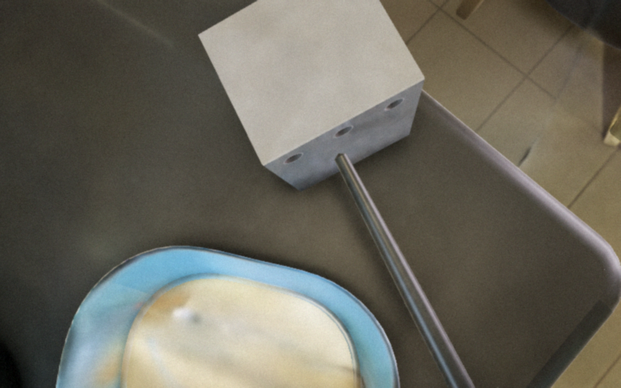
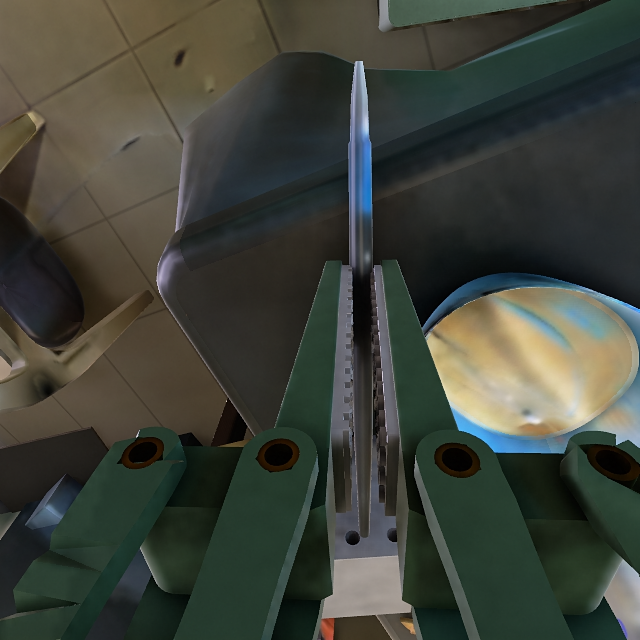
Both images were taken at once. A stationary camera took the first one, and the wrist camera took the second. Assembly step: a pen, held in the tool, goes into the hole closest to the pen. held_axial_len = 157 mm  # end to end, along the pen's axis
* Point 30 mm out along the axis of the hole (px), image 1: (392, 224)
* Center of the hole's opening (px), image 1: (343, 131)
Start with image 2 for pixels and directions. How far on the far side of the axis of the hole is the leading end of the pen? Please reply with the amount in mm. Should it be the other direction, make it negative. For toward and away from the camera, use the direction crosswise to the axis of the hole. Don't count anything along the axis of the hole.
-2.2
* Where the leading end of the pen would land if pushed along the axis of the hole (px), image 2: (364, 543)
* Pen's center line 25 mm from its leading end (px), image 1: (379, 231)
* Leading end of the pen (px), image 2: (364, 535)
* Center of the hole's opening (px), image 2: (352, 537)
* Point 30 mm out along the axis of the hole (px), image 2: (352, 488)
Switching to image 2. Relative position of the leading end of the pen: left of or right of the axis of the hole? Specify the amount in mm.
4.5 mm right
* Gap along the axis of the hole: 5.6 mm
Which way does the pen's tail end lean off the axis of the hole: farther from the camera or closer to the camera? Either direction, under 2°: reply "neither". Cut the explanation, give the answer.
Farther
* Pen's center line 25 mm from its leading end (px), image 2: (363, 482)
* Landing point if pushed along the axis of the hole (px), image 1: (329, 136)
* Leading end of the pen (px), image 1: (338, 153)
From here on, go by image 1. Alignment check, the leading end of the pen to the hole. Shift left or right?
Right
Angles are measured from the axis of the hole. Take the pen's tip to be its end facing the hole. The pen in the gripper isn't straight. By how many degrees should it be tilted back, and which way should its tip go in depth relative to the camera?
11°, tip away from the camera
